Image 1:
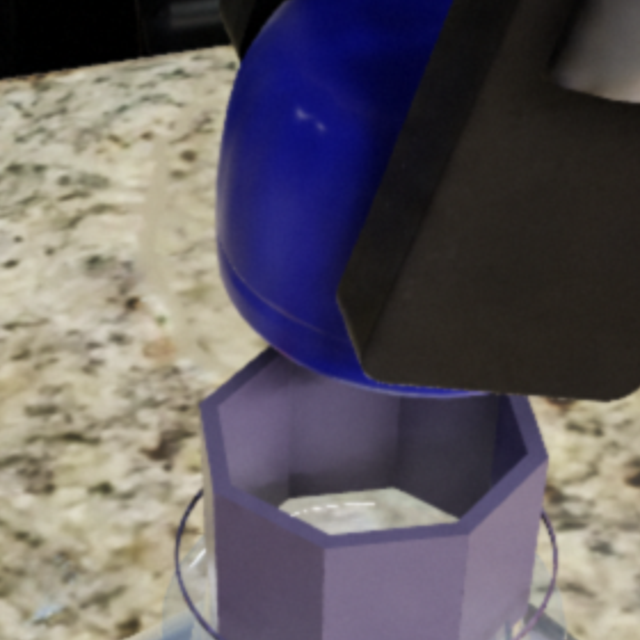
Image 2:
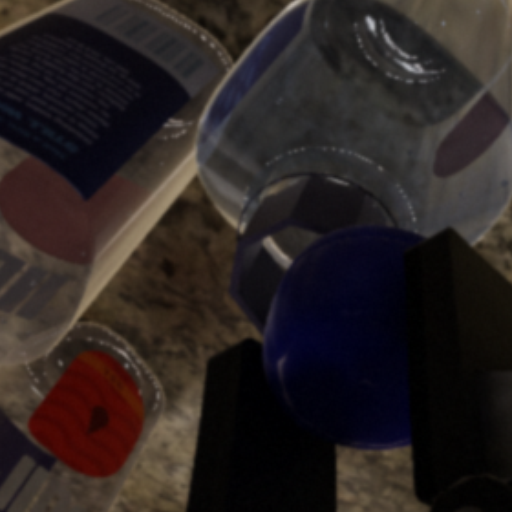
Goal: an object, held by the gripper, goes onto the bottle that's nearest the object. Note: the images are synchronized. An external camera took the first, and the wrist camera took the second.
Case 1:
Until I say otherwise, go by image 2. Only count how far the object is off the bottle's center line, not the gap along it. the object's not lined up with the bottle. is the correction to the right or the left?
to the left
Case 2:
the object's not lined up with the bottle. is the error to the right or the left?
to the right
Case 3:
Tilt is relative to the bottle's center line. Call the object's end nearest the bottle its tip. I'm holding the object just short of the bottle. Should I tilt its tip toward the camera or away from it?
Away from the camera.
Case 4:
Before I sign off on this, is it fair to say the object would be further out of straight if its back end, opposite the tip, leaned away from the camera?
Yes
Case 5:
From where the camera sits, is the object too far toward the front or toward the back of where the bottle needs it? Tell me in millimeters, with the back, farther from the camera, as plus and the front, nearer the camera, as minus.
-5.5 mm
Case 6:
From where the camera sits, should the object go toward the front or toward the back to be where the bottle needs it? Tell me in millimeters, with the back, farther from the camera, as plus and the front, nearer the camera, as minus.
+5.5 mm
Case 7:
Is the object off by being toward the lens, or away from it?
Toward the lens, 5.5 mm.
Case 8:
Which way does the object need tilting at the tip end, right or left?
Right
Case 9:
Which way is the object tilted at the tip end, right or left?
Left
